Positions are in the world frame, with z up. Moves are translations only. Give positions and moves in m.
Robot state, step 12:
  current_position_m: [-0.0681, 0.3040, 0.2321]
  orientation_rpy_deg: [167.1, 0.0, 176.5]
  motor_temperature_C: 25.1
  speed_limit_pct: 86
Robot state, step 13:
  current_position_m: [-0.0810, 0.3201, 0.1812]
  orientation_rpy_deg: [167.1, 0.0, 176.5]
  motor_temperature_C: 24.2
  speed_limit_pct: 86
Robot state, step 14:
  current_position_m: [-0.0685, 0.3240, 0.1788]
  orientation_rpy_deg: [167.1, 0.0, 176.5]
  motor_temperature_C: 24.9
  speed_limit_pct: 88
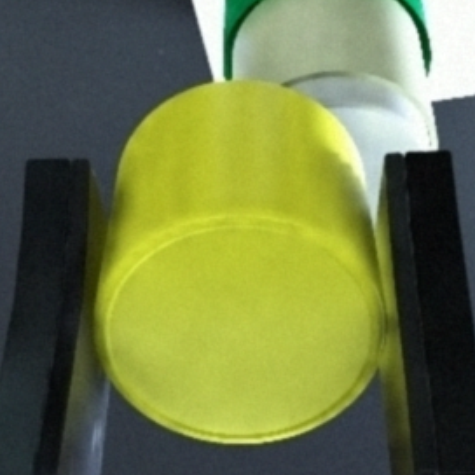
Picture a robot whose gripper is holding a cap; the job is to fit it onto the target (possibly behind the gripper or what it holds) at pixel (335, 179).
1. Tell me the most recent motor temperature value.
24.9 C
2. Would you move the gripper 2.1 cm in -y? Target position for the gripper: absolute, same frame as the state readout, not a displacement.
[-0.0685, 0.3030, 0.1788]
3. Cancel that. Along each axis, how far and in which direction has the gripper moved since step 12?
[-0.0004, 0.0200, -0.0533]
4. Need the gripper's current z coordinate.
0.1788 m
